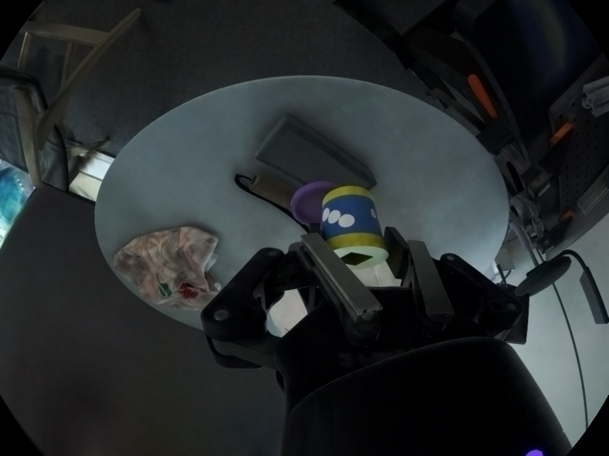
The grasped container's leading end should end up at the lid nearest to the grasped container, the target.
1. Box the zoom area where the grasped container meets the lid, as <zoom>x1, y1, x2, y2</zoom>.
<zoom>250, 80, 460, 290</zoom>
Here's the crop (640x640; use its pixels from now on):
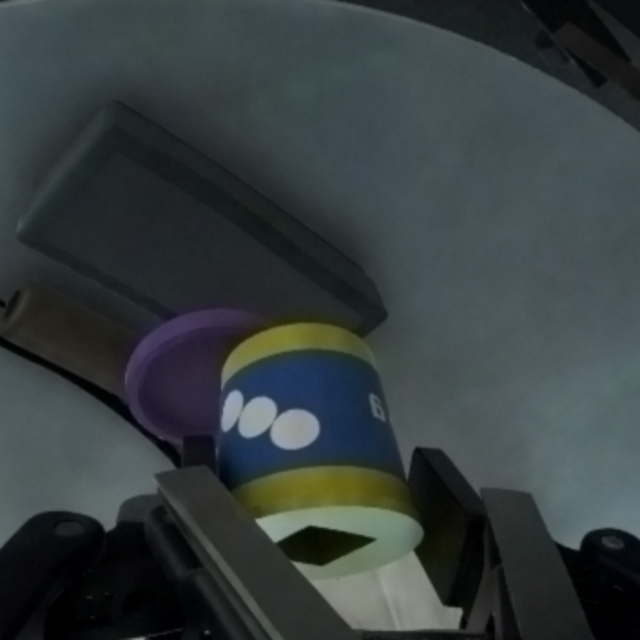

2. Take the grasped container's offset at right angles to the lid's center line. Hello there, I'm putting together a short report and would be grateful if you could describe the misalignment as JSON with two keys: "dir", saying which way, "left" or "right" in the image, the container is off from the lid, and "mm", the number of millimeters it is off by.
{"dir": "right", "mm": 22.5}

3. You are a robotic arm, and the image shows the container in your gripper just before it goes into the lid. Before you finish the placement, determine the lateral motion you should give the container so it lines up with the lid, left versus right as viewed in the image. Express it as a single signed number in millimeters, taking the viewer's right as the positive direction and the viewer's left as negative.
-22.5 mm

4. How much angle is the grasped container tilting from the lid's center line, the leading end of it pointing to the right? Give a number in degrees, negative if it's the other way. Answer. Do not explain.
+3.9

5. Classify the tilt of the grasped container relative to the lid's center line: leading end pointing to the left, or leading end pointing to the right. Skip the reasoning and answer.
right

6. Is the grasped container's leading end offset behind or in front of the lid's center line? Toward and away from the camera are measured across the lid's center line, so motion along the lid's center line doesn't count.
in front

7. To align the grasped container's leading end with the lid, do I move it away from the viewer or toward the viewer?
away

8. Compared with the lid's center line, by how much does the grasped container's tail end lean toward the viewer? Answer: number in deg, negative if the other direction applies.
-11.8

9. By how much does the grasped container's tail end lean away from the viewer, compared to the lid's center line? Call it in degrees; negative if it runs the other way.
+11.8

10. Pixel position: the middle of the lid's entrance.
(215, 391)

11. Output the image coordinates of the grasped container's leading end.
(297, 367)

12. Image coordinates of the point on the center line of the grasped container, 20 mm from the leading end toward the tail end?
(305, 438)

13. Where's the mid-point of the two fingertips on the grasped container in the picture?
(308, 475)

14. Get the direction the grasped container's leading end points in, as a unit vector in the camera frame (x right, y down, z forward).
[0.00, -0.89, 0.46]

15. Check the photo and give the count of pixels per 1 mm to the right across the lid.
3.5

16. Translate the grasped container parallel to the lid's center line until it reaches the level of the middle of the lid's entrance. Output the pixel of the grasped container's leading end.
(288, 326)

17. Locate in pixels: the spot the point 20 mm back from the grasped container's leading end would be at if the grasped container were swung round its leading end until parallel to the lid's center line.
(310, 427)
